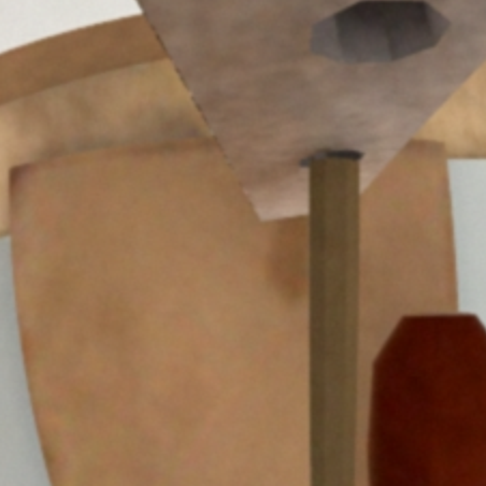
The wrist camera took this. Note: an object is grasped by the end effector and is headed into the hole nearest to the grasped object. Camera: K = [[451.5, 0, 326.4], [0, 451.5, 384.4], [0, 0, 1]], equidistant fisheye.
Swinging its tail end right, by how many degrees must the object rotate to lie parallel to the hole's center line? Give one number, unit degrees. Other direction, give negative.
9
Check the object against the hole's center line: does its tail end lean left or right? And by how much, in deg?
9° left
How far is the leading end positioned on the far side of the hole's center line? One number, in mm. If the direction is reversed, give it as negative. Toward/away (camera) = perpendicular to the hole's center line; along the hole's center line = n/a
-7.1
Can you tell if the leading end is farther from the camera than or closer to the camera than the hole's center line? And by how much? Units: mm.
7.1 mm closer
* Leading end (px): [333, 163]
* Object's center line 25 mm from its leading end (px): [333, 303]
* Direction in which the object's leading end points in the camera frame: [0.00, -0.96, -0.28]
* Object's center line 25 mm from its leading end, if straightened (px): [354, 302]
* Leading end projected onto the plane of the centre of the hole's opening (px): [331, 150]
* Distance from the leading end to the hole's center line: 7.2 mm
